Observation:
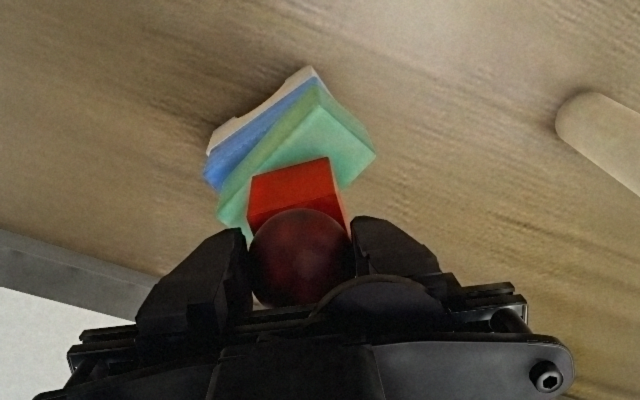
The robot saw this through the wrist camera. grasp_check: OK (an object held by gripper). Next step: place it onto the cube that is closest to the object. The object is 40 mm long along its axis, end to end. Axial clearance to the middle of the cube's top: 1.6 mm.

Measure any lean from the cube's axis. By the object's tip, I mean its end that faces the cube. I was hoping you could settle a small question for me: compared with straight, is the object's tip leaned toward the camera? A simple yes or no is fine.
Yes

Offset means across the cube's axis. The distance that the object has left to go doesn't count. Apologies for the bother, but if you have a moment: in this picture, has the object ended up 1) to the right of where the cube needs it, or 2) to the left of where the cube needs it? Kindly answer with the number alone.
2
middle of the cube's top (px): (302, 242)
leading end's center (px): (300, 245)
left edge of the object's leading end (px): (253, 247)
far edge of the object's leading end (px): (302, 279)
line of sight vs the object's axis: 38°
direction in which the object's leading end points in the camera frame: [-0.07, -0.55, 0.83]
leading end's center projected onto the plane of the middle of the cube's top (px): (300, 242)
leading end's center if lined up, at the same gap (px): (302, 245)
